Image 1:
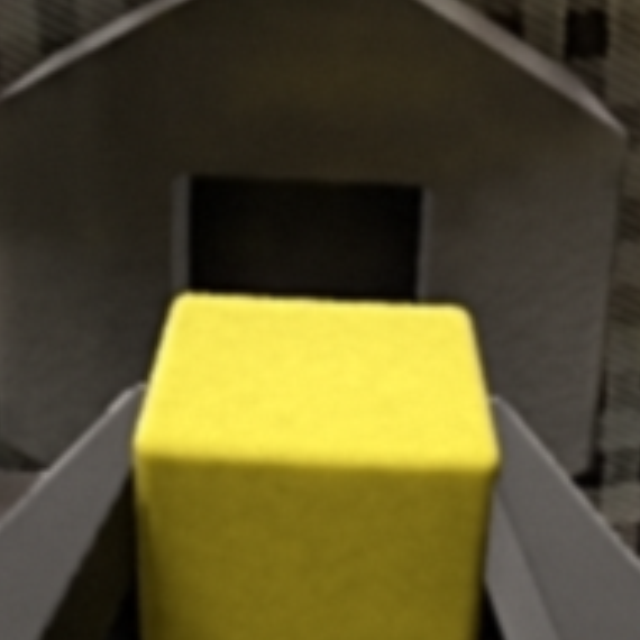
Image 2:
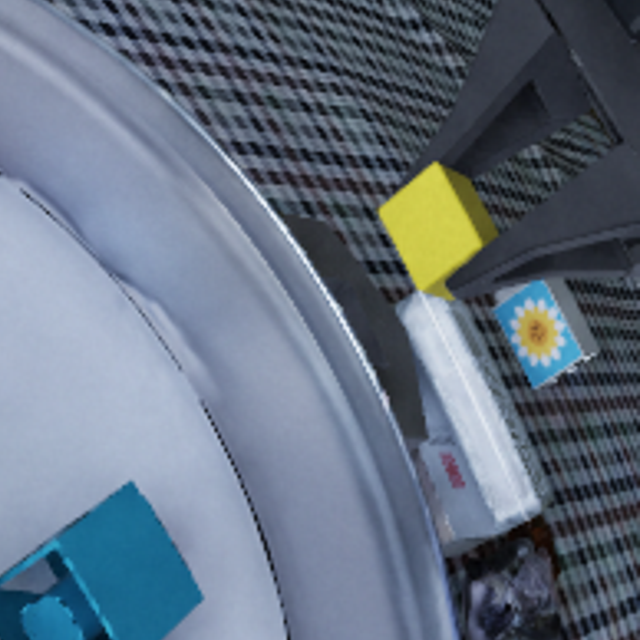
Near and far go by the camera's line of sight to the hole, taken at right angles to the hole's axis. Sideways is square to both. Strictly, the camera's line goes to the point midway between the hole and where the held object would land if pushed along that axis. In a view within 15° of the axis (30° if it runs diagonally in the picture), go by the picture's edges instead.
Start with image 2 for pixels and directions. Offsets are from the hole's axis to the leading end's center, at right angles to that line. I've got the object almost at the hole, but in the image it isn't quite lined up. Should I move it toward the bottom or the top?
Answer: bottom
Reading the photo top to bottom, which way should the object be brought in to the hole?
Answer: Toward the bottom
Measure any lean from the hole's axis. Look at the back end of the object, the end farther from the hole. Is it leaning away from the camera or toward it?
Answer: Away
